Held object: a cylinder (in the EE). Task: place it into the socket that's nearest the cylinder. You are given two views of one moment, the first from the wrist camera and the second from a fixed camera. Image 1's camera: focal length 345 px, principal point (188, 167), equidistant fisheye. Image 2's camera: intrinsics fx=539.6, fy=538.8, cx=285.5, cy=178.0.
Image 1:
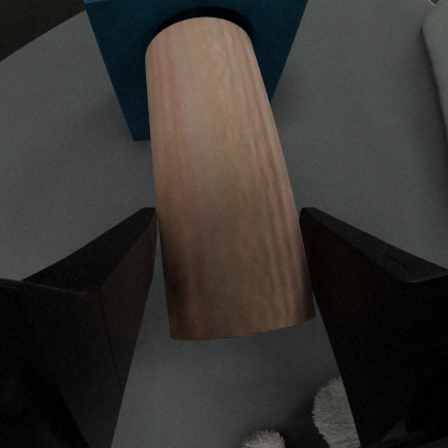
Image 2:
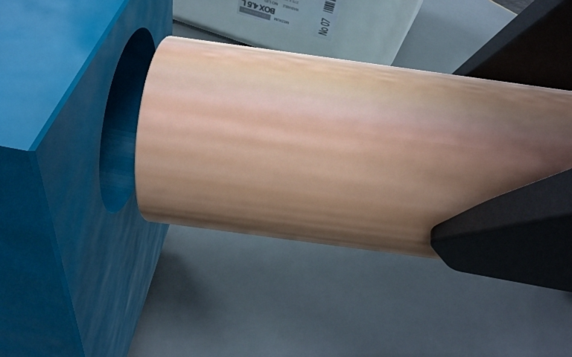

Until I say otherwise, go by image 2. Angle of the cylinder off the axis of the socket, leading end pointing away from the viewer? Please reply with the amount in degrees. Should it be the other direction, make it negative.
1

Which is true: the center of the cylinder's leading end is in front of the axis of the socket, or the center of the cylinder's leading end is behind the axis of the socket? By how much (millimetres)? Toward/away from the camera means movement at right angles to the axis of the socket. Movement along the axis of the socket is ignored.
In front, 3.6 mm

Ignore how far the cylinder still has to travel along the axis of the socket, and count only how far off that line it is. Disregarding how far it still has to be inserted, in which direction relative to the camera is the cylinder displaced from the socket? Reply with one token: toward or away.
toward

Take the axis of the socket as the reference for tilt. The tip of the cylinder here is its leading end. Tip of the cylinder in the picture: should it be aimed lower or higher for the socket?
higher

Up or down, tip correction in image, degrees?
Up 3°

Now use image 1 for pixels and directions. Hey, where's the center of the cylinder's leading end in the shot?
(199, 56)

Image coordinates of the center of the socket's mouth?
(203, 44)

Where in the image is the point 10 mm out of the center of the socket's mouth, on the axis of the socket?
(206, 62)

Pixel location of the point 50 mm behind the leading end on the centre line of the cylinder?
(219, 169)

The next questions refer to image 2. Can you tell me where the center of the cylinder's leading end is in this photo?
(161, 129)

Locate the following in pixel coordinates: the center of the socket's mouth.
(131, 122)

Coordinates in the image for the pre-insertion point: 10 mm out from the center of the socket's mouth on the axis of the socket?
(172, 129)

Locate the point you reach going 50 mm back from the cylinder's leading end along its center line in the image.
(370, 157)

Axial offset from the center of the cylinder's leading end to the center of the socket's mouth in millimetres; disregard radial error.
7.9 mm

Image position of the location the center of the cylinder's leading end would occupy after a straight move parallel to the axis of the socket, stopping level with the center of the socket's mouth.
(127, 123)

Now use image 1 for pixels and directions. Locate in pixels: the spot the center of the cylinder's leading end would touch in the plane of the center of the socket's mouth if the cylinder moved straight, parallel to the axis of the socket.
(196, 41)

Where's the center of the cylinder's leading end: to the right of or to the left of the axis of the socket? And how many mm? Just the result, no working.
Left, 2.7 mm
